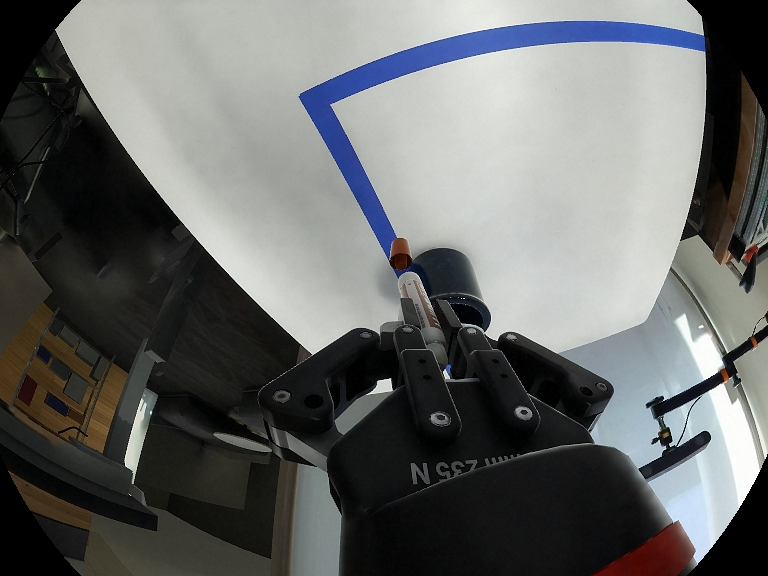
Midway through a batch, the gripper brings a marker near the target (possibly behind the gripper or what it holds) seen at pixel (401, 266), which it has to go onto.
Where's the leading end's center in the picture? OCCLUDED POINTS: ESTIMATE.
(409, 282)
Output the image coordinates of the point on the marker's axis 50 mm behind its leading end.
(419, 313)
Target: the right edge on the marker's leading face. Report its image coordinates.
(420, 281)
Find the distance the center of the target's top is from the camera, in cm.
22.7 cm
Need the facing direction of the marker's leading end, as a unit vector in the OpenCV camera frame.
[-0.05, -0.40, 0.92]
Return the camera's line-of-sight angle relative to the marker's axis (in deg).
24°
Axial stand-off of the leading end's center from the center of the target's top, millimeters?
11.3 mm
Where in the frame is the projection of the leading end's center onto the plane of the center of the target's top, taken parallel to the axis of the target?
(408, 272)
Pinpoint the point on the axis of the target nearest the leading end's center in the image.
(401, 276)
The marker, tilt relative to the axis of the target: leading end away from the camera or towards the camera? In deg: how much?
Away, 23°
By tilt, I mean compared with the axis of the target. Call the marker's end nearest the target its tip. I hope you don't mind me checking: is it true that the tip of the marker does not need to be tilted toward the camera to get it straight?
No
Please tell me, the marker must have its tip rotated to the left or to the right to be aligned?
To the right.
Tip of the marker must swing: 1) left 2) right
2
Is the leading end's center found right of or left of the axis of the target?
Right
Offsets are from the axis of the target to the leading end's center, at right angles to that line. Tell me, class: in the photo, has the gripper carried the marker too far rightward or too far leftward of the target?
It has carried it too far rightward.
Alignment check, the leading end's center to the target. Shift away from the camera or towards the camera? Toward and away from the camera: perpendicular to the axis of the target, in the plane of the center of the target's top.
Towards
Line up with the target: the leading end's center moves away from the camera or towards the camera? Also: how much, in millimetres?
Towards, 6.6 mm
